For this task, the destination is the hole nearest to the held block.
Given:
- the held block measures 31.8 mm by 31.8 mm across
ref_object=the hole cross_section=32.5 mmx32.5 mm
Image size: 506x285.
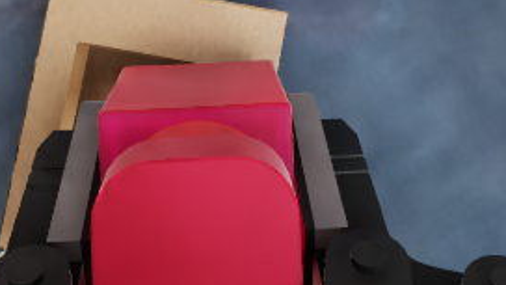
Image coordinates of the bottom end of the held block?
[200, 137]
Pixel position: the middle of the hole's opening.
[135, 128]
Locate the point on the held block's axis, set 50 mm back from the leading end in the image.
[197, 235]
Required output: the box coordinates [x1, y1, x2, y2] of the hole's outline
[47, 41, 221, 216]
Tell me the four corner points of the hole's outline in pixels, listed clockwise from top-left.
[77, 41], [221, 67], [194, 216], [47, 190]
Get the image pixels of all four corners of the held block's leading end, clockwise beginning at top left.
[122, 66], [272, 59], [278, 207], [128, 216]
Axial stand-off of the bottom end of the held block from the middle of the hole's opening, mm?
Can't tell exactly when looking along the axis: probably 0 to 19 mm. A look from the side would settle it.
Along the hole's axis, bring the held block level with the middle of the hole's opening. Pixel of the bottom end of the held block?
[201, 133]
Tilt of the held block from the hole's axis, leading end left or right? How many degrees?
Left, 0.7°
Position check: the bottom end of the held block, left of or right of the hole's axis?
Right
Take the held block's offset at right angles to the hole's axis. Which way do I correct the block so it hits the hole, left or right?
left
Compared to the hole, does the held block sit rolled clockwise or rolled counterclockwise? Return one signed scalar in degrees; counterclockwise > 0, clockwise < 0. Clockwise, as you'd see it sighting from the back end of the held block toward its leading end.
12.9
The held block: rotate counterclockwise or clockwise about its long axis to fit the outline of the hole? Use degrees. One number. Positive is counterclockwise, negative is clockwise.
-12.9
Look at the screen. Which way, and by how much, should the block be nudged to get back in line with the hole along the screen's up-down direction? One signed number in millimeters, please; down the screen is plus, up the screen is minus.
-1.1 mm
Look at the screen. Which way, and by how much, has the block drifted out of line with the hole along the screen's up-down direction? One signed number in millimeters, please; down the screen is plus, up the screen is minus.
+1.1 mm
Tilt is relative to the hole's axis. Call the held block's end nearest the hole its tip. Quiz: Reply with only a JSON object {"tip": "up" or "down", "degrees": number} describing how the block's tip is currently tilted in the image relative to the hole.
{"tip": "up", "degrees": 6.4}
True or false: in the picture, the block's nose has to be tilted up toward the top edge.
False
